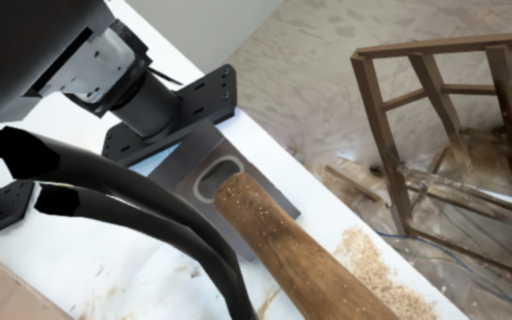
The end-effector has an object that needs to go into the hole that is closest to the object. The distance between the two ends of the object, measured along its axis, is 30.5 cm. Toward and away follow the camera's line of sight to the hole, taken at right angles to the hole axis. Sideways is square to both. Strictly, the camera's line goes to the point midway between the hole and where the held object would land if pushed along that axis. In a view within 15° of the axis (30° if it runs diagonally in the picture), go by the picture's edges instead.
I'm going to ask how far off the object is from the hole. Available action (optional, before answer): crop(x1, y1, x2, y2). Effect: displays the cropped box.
crop(120, 60, 380, 320)
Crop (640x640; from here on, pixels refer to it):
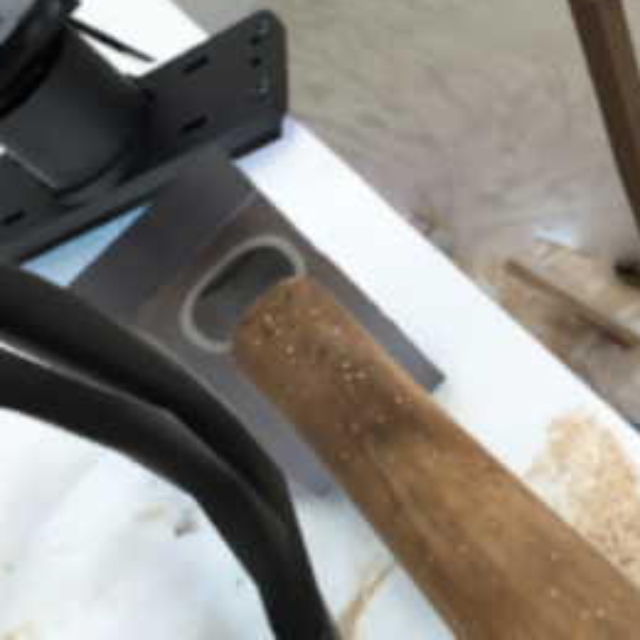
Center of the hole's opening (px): (244, 294)
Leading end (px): (273, 321)
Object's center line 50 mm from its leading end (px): (363, 420)
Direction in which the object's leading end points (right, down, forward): [-0.45, -0.38, 0.81]
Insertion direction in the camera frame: [-0.47, -0.49, 0.73]
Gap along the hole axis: 17.2 mm
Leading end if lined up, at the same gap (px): (271, 329)
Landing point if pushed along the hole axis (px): (245, 287)
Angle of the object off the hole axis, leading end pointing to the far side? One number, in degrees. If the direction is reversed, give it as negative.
8
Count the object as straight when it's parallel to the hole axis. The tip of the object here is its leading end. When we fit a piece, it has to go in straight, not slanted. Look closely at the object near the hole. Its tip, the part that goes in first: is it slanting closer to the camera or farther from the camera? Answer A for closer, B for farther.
B
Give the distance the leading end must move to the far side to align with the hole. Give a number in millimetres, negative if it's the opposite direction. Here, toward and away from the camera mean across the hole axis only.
1.8
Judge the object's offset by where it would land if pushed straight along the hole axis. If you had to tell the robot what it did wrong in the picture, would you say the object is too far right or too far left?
I'd say it's too far right.
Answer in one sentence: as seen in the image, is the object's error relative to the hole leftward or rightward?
Its error is rightward.
